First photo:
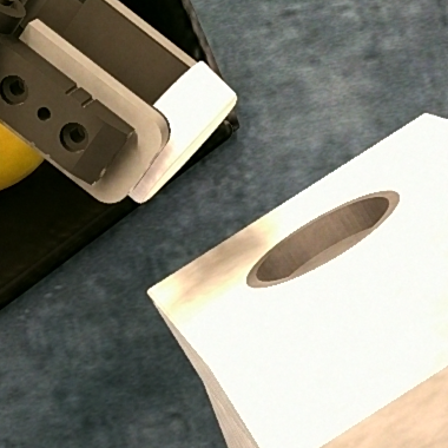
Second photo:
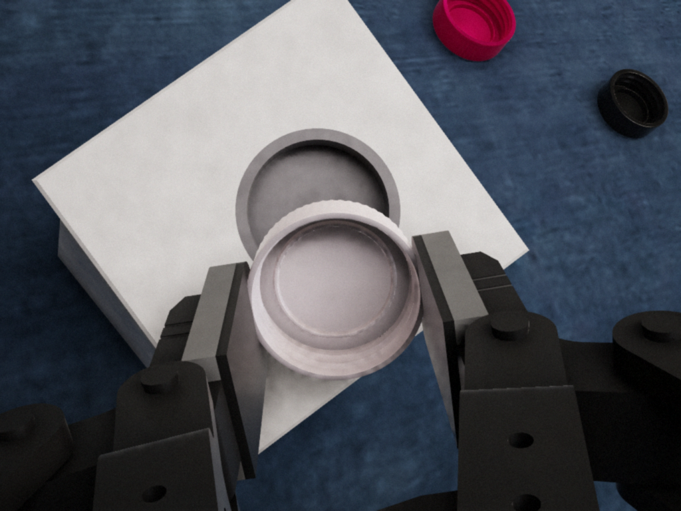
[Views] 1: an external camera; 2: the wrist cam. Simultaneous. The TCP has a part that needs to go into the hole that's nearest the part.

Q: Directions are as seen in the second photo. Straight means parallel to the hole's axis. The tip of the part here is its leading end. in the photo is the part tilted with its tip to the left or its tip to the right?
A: right
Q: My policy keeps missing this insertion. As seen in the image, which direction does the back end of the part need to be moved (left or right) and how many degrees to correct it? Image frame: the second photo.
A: Right, 3 degrees
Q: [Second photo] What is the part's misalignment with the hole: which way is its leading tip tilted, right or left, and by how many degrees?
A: Right, 3 degrees
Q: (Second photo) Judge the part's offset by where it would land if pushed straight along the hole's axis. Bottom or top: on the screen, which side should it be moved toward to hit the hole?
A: top
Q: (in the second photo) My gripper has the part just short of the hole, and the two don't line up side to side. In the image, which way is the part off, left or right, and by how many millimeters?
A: Right, 1.4 mm
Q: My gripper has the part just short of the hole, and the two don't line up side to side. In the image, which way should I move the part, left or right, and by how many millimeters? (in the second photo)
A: Left, 1.4 mm
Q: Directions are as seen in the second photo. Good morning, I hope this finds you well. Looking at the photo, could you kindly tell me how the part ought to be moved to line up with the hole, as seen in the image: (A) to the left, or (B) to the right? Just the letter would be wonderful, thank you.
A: A
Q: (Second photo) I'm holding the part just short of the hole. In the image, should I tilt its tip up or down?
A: Down
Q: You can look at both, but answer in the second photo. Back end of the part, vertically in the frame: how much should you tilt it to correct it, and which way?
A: 21°, up
